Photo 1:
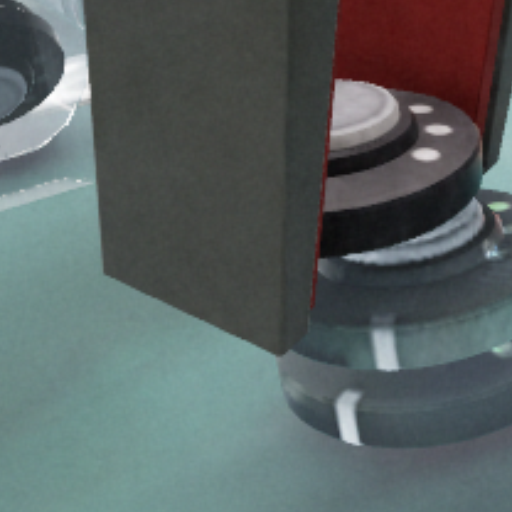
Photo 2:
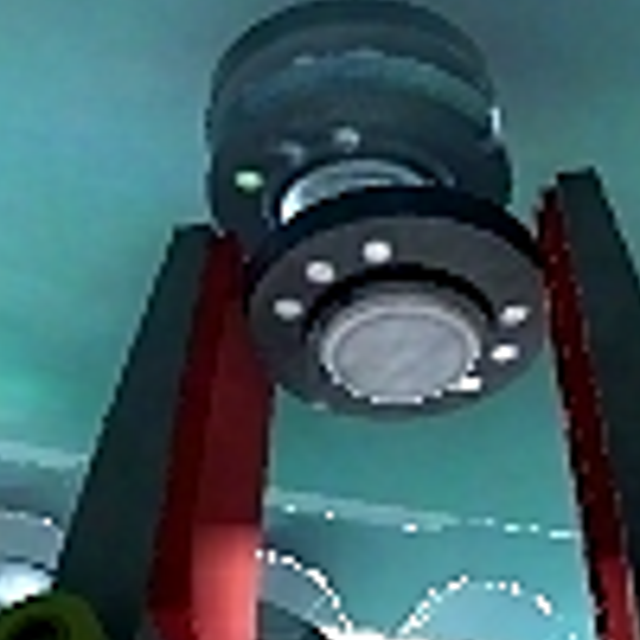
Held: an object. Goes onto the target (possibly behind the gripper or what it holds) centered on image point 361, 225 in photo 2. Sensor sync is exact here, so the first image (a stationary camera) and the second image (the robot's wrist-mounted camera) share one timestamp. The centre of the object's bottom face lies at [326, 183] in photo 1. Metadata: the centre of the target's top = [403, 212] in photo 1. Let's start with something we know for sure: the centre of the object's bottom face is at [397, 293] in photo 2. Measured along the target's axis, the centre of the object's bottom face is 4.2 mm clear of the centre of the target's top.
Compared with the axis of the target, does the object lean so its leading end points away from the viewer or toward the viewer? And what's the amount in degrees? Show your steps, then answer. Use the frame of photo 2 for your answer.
If it were straight, the object would be seen about 53° from end-on
It's seen about 48° from end-on
Its back end leans 53 - 48 = 5° toward the viewer, so its leading end points away from the viewer
So: 5° away

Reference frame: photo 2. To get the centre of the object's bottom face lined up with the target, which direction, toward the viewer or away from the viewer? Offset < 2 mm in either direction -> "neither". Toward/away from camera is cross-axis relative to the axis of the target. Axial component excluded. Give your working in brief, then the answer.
Photo 2: leading end at [397, 293], target at [361, 225]
Photo 1: leading end at [326, 183], target at [403, 212]
Let g be the gap along the axis, d the offset away from photo 2's camera, and s the offset to the right in photo 2
s ≈ 3.8 mm
In photo 2 it looks 8.1 mm out along the axis: 0.77 g + 0.64 d - 0.01 s = 8.1
In photo 1 it looks -8.3 mm across the axis (right is positive): -0.76 d - 0.65 s = -8.3
Solving: g = 4.2 mm, d = 7.7 mm
So: toward
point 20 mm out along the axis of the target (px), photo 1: [377, 47]
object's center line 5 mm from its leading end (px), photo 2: [399, 325]
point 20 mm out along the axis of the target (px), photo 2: [368, 371]
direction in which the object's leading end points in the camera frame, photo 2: [-0.13, -0.70, 0.70]
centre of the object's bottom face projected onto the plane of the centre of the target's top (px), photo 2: [395, 265]
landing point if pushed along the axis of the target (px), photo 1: [332, 216]

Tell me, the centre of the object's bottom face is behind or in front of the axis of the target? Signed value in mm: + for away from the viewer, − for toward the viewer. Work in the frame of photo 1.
2.4
